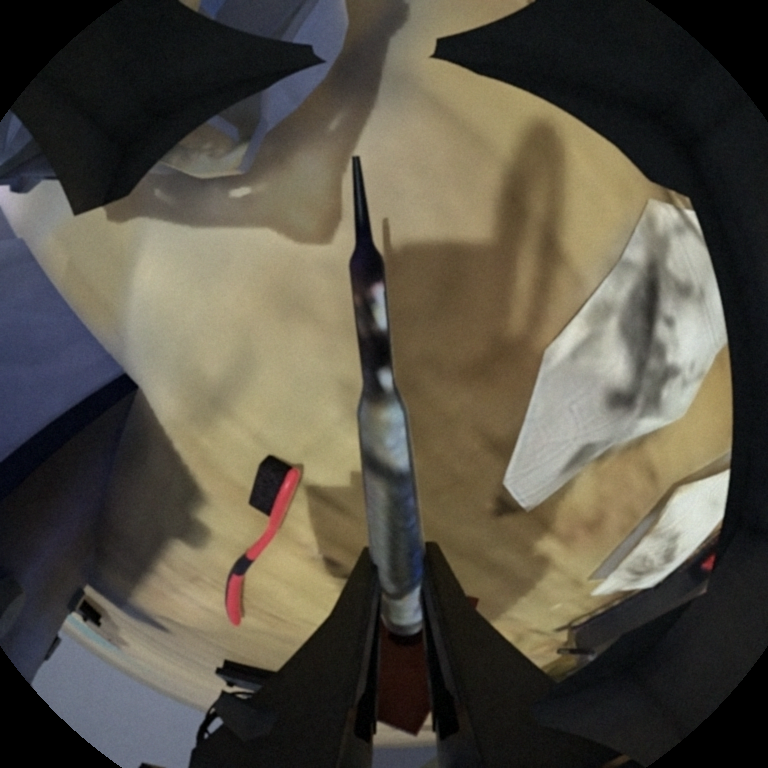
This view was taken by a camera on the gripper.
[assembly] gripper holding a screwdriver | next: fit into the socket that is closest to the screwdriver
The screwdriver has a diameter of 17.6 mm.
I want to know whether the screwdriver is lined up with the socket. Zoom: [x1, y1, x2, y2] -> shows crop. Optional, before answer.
[290, 520, 470, 700]
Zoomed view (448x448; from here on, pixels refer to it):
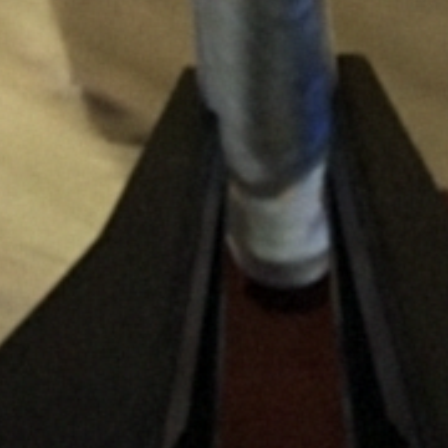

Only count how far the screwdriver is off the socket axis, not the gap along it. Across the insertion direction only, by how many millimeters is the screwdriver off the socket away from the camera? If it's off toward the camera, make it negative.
-4.5 mm

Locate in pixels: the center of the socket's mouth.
x=291, y=268

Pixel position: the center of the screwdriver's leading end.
x=285, y=242

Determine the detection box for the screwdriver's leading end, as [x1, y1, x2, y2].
[231, 198, 339, 288]

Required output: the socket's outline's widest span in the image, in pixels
107 px

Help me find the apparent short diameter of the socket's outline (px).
89 px

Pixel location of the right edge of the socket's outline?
x=345, y=261

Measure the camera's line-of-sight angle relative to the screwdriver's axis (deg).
25°

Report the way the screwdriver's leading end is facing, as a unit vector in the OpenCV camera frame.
[0.09, 0.91, 0.39]

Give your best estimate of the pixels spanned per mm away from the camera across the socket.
4.6

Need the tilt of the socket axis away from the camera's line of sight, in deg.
23°

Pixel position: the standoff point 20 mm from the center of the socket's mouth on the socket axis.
x=286, y=224

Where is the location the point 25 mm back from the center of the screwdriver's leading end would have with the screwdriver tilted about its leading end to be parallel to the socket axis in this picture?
x=277, y=170
